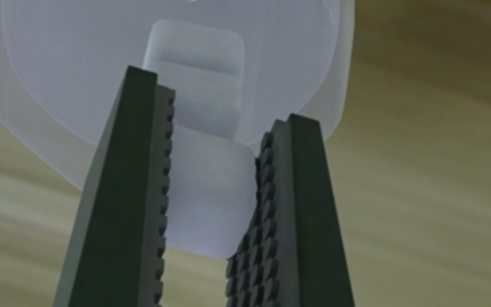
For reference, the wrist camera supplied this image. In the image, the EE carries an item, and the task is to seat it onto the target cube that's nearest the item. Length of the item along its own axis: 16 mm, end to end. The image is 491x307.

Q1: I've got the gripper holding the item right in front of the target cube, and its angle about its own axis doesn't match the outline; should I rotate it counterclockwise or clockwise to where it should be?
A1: Rotate it 5° counterclockwise.
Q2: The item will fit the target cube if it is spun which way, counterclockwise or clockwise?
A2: counterclockwise
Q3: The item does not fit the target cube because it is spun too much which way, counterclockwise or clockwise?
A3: clockwise
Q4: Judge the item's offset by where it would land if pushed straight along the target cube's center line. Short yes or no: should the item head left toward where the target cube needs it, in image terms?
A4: Yes
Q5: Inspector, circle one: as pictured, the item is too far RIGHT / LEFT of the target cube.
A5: Right
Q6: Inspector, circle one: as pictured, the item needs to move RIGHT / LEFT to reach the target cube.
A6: Left
